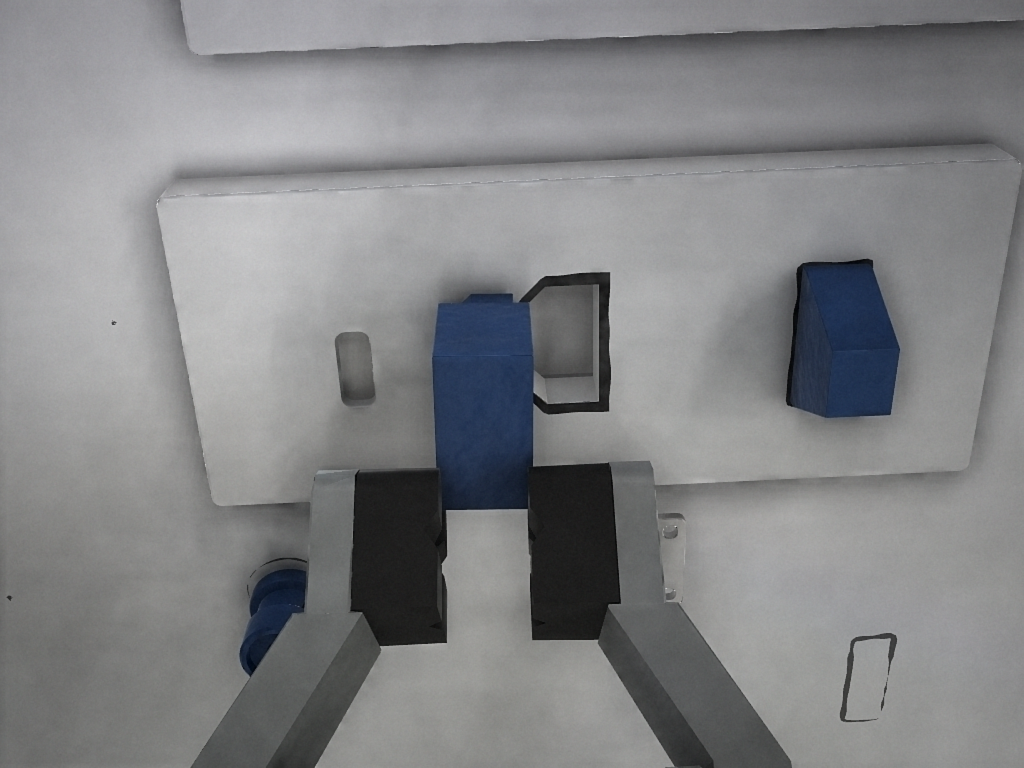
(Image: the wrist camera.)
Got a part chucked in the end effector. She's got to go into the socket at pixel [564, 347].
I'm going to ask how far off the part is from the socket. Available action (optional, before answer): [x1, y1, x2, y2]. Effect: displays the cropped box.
[310, 220, 660, 570]
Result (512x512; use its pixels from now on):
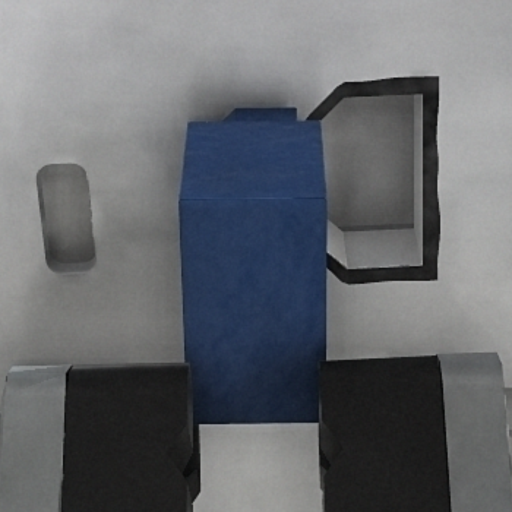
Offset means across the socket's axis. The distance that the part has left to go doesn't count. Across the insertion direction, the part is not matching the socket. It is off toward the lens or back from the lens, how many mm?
Toward the lens, 1 mm.
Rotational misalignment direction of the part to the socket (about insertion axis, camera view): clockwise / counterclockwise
clockwise
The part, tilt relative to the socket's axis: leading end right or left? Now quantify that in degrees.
Right, 0.9°
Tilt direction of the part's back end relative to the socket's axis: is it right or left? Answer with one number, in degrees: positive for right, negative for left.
-0.9
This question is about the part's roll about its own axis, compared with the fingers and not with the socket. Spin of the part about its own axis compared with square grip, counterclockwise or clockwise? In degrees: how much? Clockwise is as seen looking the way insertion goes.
Clockwise, 1.0°
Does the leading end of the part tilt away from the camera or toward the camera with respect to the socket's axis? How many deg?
Away, 1.1°
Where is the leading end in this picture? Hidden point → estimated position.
(256, 188)
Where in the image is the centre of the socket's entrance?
(371, 185)
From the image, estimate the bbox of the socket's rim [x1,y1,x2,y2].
[320, 95, 423, 270]
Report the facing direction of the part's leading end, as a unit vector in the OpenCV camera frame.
[-0.02, -0.44, 0.90]
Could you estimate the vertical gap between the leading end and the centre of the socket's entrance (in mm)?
1 mm
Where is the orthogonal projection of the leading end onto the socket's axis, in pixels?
(372, 190)
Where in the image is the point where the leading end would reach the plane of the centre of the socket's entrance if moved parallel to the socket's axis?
(256, 183)
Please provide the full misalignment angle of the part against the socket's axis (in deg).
1.4°
